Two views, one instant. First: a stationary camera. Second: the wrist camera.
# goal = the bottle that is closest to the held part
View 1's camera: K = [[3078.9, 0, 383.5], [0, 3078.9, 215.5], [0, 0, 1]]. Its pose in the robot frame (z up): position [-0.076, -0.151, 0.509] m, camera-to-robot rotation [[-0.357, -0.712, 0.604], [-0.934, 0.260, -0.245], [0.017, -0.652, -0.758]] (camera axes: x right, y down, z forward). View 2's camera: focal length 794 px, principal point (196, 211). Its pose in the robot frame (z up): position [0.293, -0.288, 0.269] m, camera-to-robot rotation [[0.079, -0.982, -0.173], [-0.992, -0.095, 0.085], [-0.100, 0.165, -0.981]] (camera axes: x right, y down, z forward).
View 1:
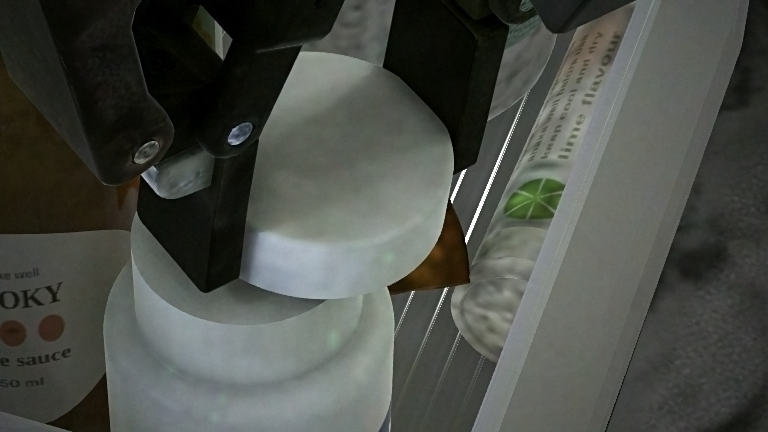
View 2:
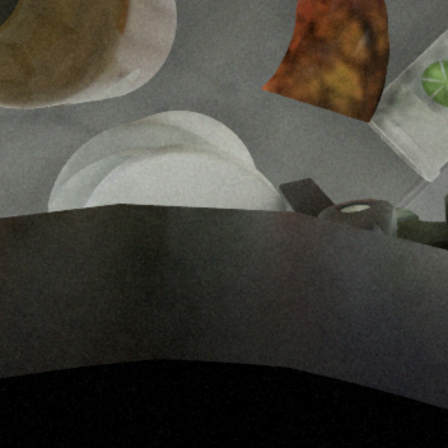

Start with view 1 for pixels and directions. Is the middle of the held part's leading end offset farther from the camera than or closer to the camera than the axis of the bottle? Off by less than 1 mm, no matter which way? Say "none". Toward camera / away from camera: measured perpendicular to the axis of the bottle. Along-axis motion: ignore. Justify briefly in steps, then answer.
View 1: leading end at (311, 197), bottle at (246, 233)
View 2: leading end at (185, 252), bottle at (131, 247)
Let g be the gap along the axis, d the offset away from view 1's camera, and s the offset to the right in view 1
s ≈ 11.3 mm
In view 1 it looks 6.0 mm out along the axis: 0.65 g + 0.76 d - 0.01 s = 6.0
In view 2 it looks -6.5 mm out along the axis: 0.27 g - 0.92 d - 0.28 s = -6.5
Solving: g = 3.8 mm, d = 4.8 mm
Answer: Farther
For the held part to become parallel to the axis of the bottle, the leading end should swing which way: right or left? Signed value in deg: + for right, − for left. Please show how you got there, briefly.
Leading end at (311, 197)
10 mm back along its center line: (317, 159)
If it were straight, that would be at (311, 159)
The difference has a component of 5.9 px right
At about 5.82 px/mm, that's 5.9 / 5.82 = 1.0 mm
Its rear end leans asin(1.0 / 10) = 6° that way, so its leading end points left
Answer: +6
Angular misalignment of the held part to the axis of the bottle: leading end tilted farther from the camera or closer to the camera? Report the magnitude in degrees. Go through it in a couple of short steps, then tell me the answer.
Leading end at (311, 197)
10 mm back along its center line: (317, 159)
If it were straight, that would be at (311, 159)
The difference has a component of 0.9 px farther from the camera
At about 4.34 px/mm, that's 0.9 / 4.34 = 0.2 mm
Its rear end leans asin(0.2 / 10) = 1° that way, so its leading end points closer to the camera
Answer: 1° closer
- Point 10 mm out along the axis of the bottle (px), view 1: (245, 196)
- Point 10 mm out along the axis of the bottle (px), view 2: (123, 257)
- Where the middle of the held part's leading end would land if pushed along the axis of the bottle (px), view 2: (187, 248)
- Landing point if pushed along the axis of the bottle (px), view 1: (311, 212)
